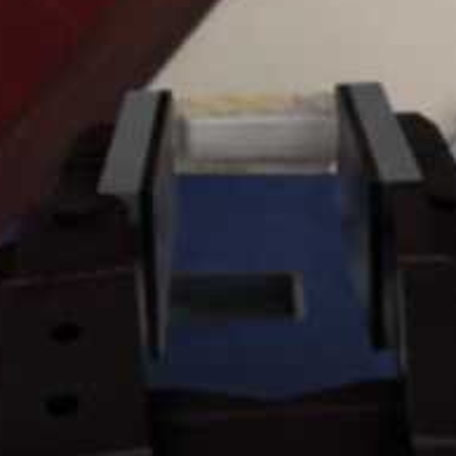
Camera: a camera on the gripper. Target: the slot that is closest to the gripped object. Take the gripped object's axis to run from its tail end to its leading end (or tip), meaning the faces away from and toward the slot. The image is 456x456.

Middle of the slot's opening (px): [207, 297]
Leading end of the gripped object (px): [252, 165]
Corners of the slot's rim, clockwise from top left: [122, 277], [292, 273], [296, 317], [116, 322]
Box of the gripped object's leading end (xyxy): [173, 149, 333, 181]
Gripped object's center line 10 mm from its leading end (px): [252, 113]
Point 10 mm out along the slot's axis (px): [206, 252]
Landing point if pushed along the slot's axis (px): [252, 333]
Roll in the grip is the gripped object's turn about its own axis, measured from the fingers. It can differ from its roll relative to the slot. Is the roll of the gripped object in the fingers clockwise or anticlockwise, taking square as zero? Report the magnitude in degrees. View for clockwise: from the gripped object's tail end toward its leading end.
2° anticlockwise
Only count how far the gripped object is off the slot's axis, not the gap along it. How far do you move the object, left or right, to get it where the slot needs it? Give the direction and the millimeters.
7.8 mm left
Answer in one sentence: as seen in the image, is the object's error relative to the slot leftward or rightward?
Its error is rightward.
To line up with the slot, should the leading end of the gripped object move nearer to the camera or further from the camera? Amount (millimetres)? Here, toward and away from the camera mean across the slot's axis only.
8.5 mm further
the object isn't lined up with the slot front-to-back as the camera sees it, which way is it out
forward, toward the camera
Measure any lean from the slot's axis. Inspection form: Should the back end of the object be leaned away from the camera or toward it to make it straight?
The back end should be leaned 2° away from the camera.
